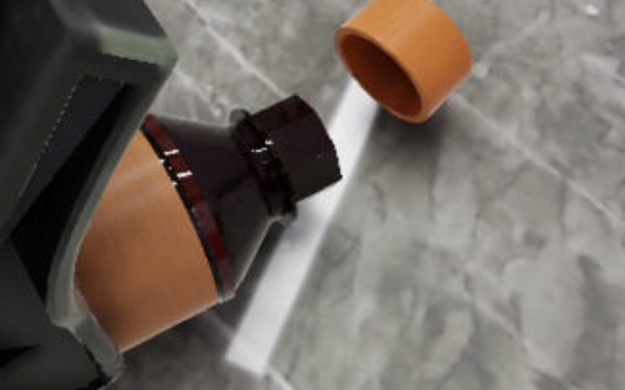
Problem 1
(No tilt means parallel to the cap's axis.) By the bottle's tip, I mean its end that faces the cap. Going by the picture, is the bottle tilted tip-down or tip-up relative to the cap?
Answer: tip-down
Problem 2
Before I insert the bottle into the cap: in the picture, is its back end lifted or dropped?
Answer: Lifted
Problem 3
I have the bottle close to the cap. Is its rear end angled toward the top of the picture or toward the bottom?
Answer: Top
